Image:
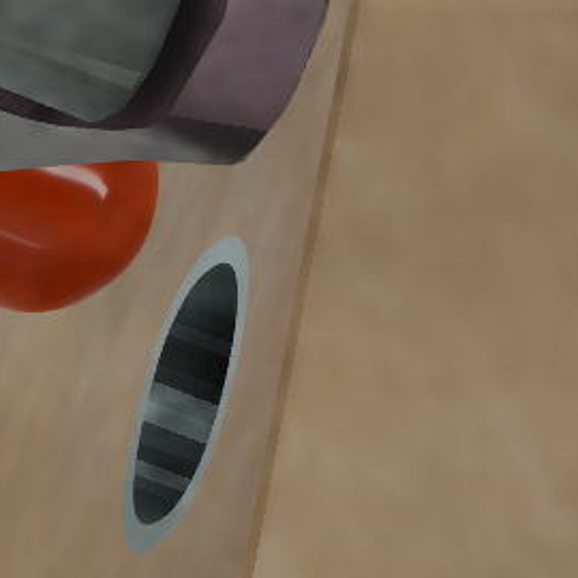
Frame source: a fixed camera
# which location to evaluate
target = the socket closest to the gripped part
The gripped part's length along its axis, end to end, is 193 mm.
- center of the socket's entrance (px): (185, 393)
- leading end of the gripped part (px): (146, 222)
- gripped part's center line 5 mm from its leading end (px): (78, 196)
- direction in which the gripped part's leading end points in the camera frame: [0.89, 0.31, 0.34]
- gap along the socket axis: 9 mm
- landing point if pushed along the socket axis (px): (266, 270)
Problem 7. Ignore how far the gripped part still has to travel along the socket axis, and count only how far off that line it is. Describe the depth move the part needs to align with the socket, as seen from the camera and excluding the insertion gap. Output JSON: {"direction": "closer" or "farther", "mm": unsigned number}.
{"direction": "farther", "mm": 6}
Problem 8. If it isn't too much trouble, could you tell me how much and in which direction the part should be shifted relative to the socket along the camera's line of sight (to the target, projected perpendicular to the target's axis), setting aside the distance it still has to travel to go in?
6 mm away from the camera
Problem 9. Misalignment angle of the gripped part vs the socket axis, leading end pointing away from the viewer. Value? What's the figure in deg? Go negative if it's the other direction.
0
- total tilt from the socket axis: 1°
